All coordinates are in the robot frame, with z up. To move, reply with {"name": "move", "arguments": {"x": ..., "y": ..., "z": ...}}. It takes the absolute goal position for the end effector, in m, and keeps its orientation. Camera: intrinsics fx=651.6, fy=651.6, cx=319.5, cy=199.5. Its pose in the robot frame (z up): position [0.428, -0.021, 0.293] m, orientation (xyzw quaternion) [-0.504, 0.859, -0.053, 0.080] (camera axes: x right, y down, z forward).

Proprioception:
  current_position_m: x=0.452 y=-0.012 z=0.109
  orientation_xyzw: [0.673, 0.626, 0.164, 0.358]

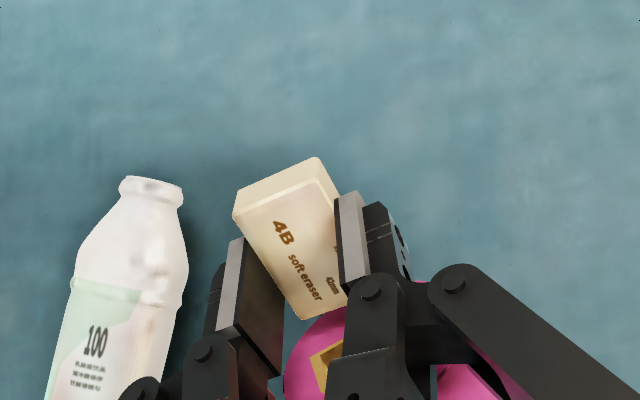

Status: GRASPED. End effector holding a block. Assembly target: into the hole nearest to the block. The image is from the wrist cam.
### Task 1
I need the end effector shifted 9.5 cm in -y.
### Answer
{"name": "move", "arguments": {"x": 0.452, "y": -0.107, "z": 0.109}}

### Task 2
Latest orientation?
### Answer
[0.673, 0.626, 0.164, 0.358]
